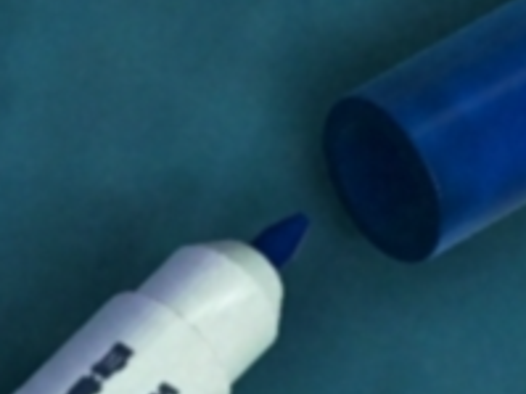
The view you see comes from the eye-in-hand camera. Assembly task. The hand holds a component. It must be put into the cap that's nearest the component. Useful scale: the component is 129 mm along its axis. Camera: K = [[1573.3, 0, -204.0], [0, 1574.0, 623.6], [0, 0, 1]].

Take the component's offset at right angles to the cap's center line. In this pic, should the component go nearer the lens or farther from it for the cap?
Farther
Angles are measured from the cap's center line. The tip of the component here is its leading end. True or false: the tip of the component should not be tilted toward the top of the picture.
True
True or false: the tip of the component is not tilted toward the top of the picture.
False
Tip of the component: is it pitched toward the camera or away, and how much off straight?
Away, 7°
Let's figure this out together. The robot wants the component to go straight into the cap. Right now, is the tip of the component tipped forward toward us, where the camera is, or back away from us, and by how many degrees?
Back away from us, 7 degrees.
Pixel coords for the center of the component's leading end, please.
[302, 219]
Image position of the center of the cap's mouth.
[377, 182]
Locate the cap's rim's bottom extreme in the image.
[408, 240]
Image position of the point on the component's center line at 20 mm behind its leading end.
[170, 350]
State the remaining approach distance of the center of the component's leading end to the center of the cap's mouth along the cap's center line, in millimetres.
11.4 mm
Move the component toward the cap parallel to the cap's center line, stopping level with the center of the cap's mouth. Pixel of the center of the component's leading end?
[396, 165]
